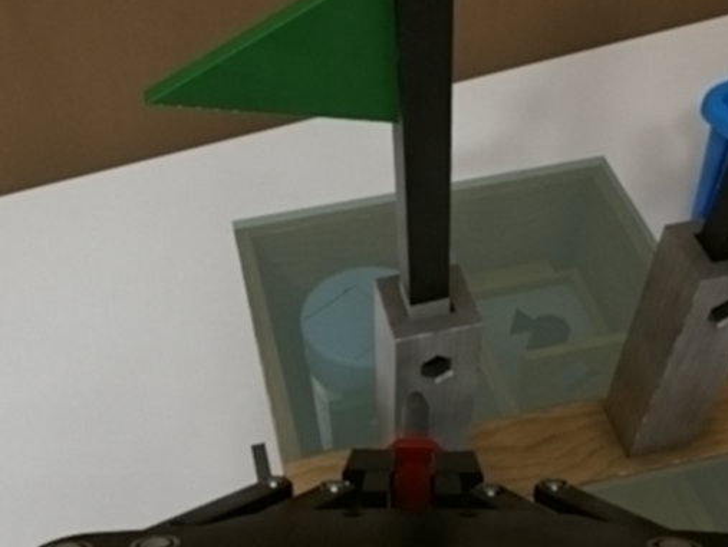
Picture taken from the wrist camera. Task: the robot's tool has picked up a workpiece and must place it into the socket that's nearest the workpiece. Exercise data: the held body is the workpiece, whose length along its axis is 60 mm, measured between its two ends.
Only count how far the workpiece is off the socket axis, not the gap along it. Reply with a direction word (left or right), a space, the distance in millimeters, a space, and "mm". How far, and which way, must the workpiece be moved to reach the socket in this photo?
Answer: right 6.5 mm
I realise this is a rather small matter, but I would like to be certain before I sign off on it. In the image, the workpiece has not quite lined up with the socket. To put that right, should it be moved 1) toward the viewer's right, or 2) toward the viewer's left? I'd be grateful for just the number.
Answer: 1
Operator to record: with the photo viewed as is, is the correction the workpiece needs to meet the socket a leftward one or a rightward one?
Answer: Rightward
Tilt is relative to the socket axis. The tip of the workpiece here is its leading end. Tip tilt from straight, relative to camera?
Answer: 21° away from the camera.
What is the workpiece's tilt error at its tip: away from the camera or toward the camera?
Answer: The tip is off by 21° away from the camera.
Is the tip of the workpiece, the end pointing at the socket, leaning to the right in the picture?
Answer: Yes
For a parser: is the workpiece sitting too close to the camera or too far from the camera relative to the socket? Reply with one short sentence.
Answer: It is too far from the camera.
